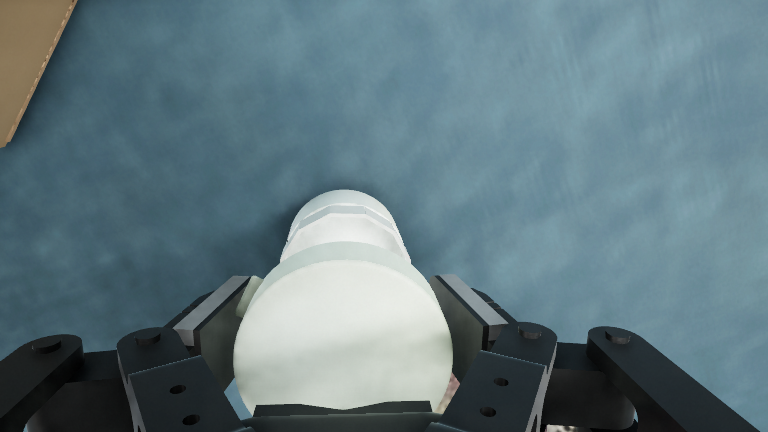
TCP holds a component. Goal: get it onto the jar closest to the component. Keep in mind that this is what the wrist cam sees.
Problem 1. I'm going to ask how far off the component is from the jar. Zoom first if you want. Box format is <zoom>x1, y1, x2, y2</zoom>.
<zoom>140, 72, 500, 432</zoom>
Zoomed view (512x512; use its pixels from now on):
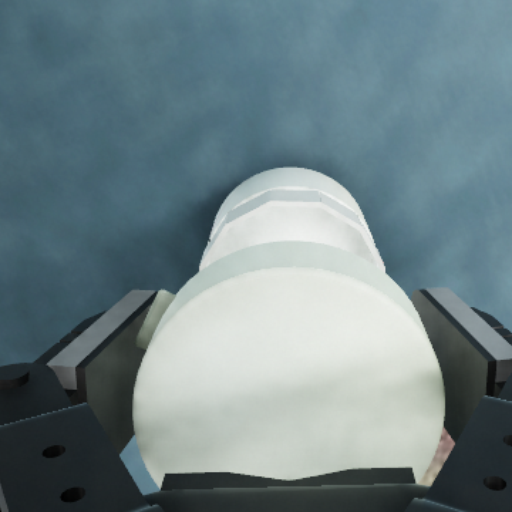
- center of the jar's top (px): [293, 291]
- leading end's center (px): [291, 372]
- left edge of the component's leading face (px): [150, 380]
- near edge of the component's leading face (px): [284, 239]
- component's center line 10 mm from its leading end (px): [291, 398]
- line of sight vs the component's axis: 28°
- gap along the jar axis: 58 mm
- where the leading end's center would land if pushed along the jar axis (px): [287, 268]
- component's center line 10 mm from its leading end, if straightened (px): [292, 399]
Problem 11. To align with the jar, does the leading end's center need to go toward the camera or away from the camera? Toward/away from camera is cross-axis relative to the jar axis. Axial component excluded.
away
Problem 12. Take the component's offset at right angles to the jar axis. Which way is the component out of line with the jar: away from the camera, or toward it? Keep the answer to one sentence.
It is out of line toward the camera.
